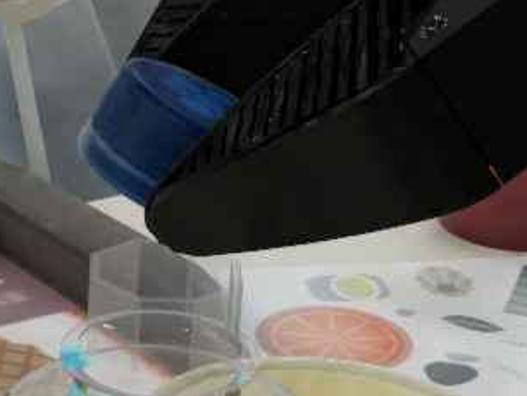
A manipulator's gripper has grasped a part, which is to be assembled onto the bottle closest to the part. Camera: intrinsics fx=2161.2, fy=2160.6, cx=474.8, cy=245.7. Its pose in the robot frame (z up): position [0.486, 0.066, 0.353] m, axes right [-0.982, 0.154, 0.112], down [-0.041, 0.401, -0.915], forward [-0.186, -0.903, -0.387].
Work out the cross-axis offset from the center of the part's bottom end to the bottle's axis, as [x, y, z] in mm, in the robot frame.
[-0.9, 16.4, 0.0]
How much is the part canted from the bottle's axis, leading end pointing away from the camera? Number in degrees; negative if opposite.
-4
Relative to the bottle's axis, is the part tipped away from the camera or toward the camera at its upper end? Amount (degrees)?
away, 4°
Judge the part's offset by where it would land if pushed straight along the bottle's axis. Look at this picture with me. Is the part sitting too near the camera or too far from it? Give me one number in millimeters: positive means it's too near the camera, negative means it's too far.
-16.4 mm
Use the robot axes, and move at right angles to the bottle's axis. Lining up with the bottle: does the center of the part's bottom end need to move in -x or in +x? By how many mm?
-x, 0.9 mm
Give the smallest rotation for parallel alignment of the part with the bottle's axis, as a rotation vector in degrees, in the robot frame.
[-3, 25, 0]
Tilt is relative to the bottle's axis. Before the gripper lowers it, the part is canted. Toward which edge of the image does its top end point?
Right
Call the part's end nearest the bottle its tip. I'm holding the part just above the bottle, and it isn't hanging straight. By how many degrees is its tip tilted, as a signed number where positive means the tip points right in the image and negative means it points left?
-25°
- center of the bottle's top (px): (165, 269)
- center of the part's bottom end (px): (160, 186)
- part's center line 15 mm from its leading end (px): (203, 110)
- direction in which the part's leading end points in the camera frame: [-0.51, 0.83, 0.23]
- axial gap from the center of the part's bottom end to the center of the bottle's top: 7.6 mm
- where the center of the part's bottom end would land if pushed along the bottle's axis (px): (157, 229)
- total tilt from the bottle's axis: 25°
